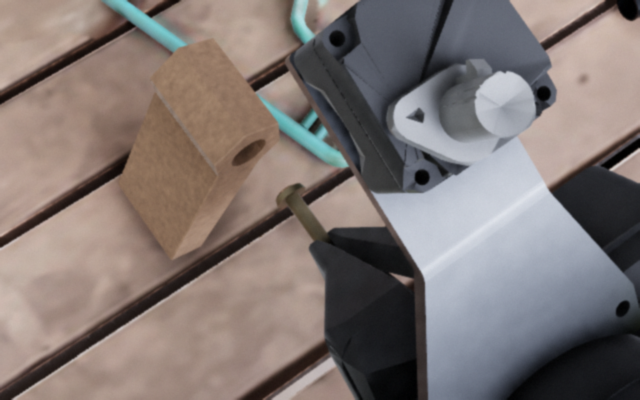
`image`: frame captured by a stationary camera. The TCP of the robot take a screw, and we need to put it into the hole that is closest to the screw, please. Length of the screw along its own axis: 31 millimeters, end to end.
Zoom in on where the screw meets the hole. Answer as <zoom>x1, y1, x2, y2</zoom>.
<zoom>210, 110, 360, 260</zoom>
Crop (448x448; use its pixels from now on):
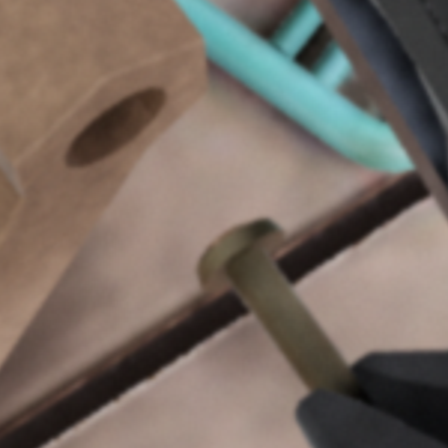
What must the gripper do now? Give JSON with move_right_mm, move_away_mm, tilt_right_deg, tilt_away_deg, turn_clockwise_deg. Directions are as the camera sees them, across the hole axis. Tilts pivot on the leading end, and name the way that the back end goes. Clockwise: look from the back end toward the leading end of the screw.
{"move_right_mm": -2.2, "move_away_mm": -3.7, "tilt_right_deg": 1, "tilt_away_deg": -1, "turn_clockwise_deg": 0}
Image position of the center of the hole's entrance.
[115, 128]
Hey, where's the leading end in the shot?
[226, 238]
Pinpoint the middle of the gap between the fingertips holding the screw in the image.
[357, 425]
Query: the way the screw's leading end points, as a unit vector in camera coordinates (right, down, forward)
[-0.58, -0.79, 0.21]
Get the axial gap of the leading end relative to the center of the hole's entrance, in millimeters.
15.0 mm
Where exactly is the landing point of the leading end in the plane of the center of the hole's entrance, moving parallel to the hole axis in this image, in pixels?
[140, 124]
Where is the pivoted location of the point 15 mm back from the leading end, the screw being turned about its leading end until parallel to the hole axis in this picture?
[315, 355]
